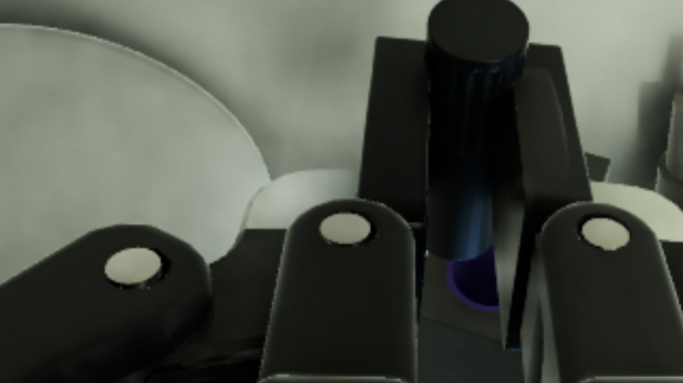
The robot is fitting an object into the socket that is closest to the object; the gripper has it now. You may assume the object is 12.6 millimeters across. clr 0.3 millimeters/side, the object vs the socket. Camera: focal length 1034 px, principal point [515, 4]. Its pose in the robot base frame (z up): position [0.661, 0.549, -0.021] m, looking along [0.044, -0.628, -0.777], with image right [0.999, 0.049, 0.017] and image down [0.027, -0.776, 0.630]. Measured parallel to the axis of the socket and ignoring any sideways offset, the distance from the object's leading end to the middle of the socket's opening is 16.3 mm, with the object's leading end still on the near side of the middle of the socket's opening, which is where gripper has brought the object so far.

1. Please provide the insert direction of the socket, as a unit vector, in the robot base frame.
[0.00, -1.00, 0.00]

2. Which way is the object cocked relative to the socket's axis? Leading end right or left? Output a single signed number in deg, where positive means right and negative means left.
-3.3

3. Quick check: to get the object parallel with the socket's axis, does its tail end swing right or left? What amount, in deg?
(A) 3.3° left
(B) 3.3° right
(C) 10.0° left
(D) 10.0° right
A

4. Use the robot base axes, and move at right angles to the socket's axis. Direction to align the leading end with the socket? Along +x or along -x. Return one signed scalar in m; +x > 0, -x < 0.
0.0061

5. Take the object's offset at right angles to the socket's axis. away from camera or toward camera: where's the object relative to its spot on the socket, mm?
toward camera, 4.1 mm

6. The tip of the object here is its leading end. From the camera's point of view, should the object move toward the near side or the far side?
Toward the far side.

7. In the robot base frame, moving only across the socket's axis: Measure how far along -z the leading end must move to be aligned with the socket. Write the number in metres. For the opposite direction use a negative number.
0.0040

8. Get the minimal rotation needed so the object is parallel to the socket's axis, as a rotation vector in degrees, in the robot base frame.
[-4, 0, 3]

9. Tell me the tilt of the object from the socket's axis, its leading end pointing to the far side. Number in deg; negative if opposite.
3.9

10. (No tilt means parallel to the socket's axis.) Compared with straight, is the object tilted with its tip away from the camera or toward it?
It's tilted with its tip away from the camera.

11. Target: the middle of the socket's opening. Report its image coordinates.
[493, 271]

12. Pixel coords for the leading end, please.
[455, 225]

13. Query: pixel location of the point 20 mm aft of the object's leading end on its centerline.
[465, 139]

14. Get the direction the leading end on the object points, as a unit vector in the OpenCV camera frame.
[-0.11, 0.73, 0.68]

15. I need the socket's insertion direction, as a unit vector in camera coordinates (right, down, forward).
[-0.05, 0.78, 0.63]

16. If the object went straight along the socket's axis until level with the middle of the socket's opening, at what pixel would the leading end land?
[454, 291]

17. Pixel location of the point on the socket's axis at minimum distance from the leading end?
[496, 205]
